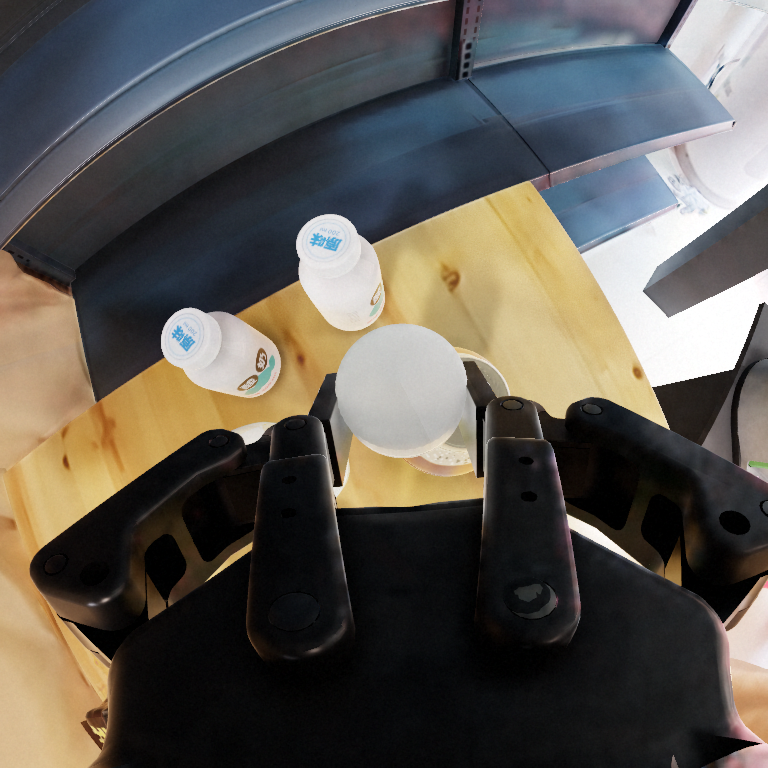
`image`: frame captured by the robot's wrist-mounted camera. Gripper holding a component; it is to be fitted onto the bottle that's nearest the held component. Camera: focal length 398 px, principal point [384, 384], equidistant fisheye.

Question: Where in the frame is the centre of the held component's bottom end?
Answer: [403, 397]

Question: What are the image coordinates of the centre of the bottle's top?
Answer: [465, 402]

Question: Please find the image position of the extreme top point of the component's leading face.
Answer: [403, 342]

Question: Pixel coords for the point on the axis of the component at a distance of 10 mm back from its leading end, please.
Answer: [401, 388]

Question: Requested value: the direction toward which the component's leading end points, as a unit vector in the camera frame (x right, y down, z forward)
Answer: [0.10, 0.31, 0.94]

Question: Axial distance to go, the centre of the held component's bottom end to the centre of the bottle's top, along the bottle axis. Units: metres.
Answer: Can't tell exactly from nearly end-on: about 0.0000 to 0.0090 m. A side view would help.

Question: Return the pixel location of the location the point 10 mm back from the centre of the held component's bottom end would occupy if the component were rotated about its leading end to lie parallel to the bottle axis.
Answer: [403, 395]

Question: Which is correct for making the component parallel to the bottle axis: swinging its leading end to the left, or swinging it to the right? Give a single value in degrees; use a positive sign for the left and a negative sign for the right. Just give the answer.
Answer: 2.5

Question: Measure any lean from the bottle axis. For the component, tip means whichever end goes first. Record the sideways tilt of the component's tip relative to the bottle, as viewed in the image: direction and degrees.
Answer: Right, 2.5°

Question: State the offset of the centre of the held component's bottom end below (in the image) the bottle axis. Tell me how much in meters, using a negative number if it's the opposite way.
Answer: -0.0013

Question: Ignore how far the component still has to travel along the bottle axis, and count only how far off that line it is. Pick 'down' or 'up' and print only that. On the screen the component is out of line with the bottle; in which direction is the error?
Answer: up

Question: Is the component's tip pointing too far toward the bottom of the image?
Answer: Yes

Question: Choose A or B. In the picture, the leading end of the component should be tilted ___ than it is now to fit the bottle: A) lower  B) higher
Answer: B

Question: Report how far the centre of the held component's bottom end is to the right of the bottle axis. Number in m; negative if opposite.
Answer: -0.0207

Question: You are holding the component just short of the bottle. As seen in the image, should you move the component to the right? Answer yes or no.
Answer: Yes
